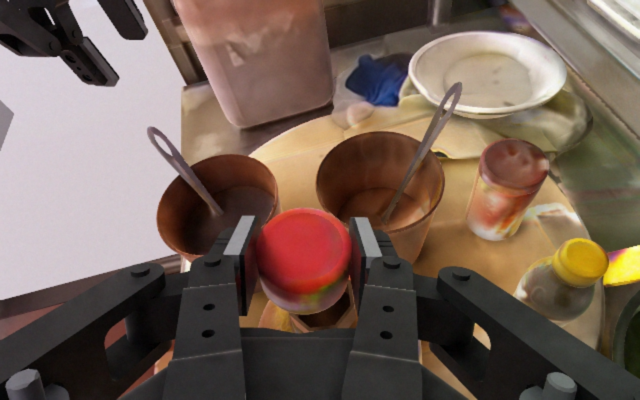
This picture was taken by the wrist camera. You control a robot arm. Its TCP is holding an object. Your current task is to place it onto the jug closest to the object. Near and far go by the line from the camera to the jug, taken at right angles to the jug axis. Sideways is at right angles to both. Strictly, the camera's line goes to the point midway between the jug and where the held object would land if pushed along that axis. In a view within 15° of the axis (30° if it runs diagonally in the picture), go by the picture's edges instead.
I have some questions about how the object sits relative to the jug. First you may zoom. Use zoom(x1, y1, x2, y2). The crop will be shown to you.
zoom(190, 200, 360, 370)
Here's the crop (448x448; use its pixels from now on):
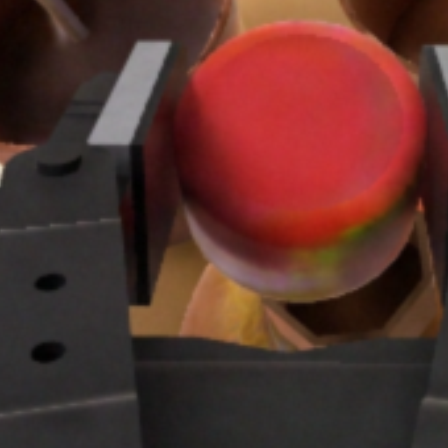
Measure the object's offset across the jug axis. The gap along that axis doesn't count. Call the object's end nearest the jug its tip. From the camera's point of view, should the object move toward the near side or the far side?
Toward the near side.
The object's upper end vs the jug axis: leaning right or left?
right
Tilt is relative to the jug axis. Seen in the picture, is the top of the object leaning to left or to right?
right
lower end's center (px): (302, 191)
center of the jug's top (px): (343, 256)
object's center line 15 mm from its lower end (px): (301, 142)
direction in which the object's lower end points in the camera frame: [-0.03, 0.61, 0.79]
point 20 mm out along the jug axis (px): (324, 208)
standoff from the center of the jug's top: 18.3 mm
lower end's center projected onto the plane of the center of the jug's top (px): (321, 236)
